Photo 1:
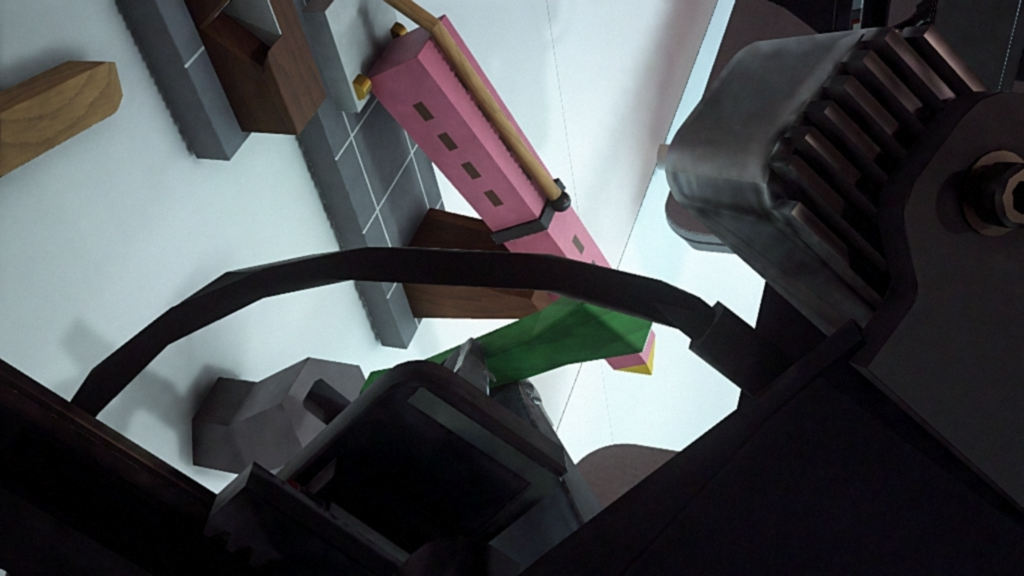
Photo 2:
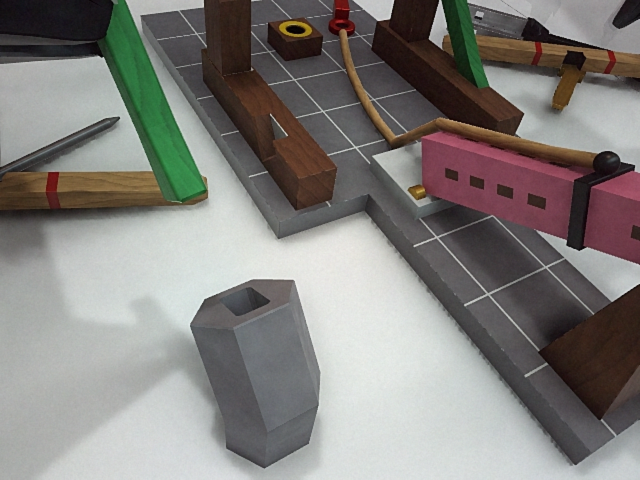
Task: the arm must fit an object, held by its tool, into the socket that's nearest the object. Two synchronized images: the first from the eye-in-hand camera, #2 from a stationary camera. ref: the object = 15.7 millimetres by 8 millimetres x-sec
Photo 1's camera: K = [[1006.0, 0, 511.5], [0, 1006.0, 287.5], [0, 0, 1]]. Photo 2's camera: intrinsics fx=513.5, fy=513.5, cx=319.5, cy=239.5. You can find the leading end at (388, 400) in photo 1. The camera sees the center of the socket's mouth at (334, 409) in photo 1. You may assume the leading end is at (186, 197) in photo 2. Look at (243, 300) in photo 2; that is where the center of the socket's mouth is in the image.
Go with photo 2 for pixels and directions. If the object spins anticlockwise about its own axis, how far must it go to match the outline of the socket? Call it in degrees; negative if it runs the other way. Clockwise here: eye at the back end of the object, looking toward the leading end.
-3

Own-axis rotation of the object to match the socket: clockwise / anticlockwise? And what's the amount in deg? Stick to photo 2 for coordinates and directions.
Clockwise, 3 degrees

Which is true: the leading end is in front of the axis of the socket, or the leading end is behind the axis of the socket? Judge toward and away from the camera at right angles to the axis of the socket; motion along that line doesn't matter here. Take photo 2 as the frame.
In front

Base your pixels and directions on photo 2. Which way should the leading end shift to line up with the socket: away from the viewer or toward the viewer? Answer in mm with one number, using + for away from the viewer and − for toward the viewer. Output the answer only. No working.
0.6

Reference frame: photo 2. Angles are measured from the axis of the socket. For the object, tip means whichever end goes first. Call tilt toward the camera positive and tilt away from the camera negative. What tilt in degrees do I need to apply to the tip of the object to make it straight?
-2°
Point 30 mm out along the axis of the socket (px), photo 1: (396, 384)
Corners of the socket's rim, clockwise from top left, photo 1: (318, 375), (366, 414), (350, 443), (300, 405)
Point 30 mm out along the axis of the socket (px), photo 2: (210, 197)
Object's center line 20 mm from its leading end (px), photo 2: (153, 121)
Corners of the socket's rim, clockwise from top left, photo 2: (217, 299), (249, 286), (272, 302), (237, 317)
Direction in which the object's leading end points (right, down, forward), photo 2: [0.33, 0.90, 0.28]
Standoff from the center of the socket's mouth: 31.9 mm
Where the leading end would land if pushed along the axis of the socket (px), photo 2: (223, 308)
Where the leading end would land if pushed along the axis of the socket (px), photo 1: (322, 425)
